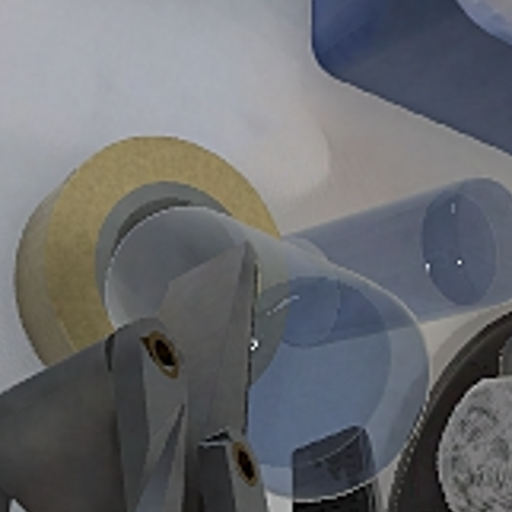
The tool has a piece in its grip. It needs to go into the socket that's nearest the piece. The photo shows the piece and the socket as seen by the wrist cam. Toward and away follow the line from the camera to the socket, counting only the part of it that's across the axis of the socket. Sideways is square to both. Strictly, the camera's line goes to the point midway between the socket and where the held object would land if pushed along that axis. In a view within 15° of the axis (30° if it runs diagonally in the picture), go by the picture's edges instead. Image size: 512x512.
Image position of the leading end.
(186, 289)

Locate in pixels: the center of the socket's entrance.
(181, 273)

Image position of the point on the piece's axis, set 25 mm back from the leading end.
(205, 304)

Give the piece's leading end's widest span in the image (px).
164

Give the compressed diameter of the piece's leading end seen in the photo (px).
154

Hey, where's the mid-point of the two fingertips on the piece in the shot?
(276, 362)

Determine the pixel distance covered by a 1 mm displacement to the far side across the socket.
2.0

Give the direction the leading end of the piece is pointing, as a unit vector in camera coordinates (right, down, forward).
[-0.29, -0.31, 0.91]

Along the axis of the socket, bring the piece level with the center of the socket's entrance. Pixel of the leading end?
(159, 299)

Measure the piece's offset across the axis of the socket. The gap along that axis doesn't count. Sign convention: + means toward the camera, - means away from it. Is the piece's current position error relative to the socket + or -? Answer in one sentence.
The error is +.

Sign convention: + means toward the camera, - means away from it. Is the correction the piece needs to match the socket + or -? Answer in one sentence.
The correction is -.

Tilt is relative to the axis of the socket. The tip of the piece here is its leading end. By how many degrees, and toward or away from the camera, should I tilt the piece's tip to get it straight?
21 degrees, toward the camera.

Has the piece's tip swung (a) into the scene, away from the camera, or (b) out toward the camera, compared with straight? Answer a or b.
a
